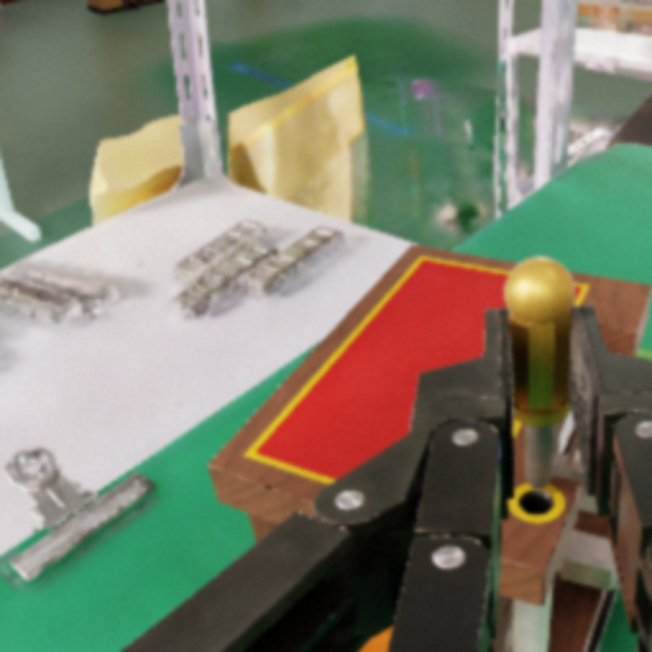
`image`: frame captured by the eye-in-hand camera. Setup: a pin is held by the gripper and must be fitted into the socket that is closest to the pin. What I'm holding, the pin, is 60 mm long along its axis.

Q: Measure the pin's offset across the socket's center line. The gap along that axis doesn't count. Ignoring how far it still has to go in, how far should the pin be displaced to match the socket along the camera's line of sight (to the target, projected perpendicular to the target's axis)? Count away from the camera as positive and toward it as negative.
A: -4.2 mm
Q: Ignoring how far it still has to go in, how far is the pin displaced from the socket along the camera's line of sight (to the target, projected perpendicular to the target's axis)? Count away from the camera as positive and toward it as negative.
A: +4.2 mm
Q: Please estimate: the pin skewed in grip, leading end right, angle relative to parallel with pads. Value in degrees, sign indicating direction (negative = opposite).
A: 0
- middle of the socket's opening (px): [536, 502]
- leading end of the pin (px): [538, 484]
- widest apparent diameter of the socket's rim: 31 px
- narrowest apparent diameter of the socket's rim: 22 px
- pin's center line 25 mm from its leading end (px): [539, 402]
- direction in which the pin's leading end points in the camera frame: [0.04, 0.91, 0.41]
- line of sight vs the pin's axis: 45°
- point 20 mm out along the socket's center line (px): [539, 439]
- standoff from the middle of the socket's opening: 1.9 mm
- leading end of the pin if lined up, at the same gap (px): [536, 496]
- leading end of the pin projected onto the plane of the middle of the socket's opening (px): [538, 489]
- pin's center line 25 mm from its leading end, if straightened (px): [541, 403]
